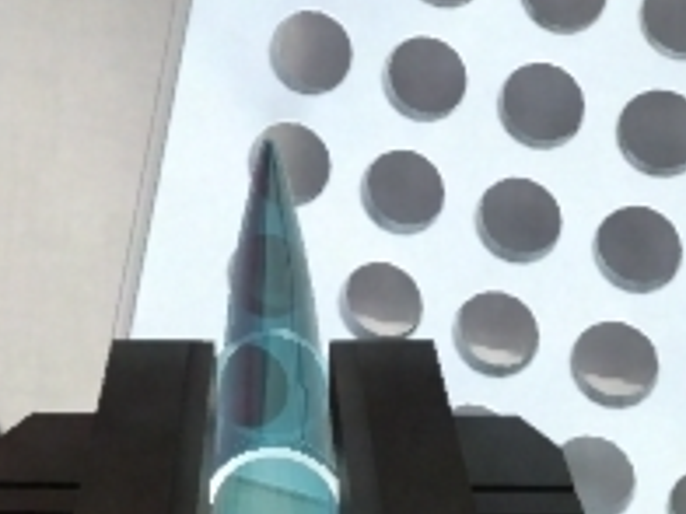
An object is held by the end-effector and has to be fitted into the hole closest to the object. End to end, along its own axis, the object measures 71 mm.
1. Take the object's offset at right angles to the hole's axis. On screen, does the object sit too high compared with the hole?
Yes

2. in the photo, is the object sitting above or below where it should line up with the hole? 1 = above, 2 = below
1

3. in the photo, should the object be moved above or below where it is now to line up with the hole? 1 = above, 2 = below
2

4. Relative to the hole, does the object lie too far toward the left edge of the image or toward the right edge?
It lies too far toward the left edge.

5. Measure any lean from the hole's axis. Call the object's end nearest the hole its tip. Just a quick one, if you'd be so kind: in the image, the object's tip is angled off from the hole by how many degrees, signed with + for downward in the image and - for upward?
-8°

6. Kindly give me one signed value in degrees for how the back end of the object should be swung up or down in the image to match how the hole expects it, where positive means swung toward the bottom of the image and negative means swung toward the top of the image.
-8°

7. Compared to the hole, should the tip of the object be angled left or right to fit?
Right.

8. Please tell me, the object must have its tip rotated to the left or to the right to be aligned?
To the right.

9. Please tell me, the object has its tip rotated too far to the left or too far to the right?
Too far to the left.
